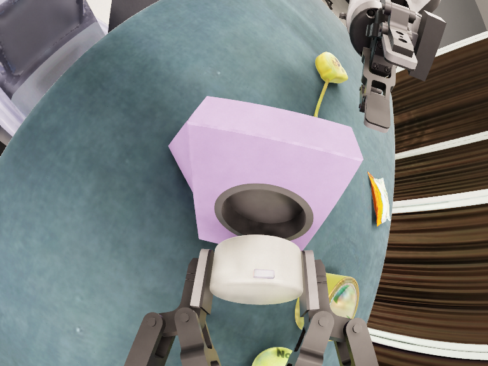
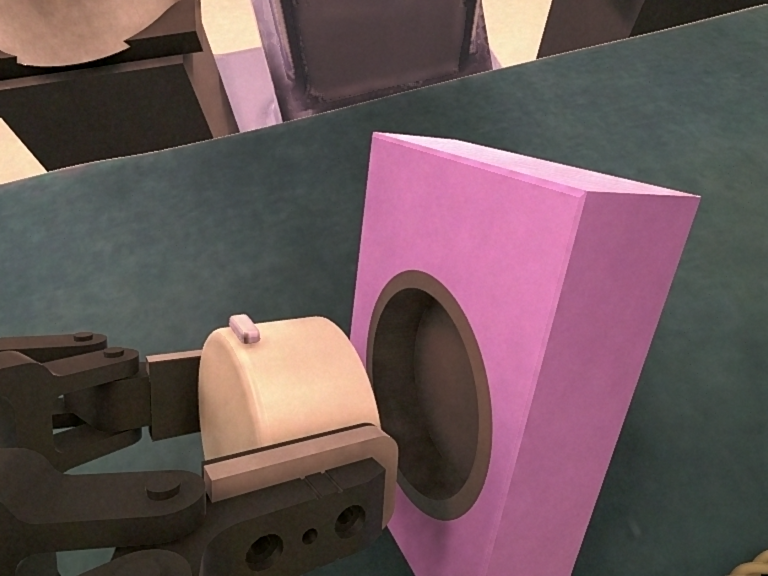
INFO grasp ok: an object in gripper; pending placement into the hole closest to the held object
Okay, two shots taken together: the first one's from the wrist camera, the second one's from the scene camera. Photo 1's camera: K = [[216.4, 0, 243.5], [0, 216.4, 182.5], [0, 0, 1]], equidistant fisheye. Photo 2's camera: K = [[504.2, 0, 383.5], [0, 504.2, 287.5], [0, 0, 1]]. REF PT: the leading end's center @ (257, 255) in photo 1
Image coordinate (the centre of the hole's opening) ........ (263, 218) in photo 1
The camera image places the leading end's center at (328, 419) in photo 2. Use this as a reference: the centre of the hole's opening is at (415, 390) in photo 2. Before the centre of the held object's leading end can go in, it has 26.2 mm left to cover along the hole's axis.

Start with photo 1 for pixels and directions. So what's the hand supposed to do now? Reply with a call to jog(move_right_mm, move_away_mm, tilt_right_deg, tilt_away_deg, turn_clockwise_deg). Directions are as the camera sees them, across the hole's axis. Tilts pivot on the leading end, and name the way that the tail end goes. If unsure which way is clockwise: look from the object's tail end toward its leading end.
jog(-0.5, -4.0, -7, 0, 0)
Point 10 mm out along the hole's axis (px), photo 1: (261, 230)
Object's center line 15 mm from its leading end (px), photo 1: (256, 277)
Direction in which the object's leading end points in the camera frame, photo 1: [0.06, -0.72, 0.69]
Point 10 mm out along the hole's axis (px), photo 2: (384, 395)
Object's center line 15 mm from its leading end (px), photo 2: (273, 432)
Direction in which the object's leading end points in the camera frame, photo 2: [0.84, -0.08, 0.54]
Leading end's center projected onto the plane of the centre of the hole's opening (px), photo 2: (415, 404)
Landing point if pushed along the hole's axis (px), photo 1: (263, 221)
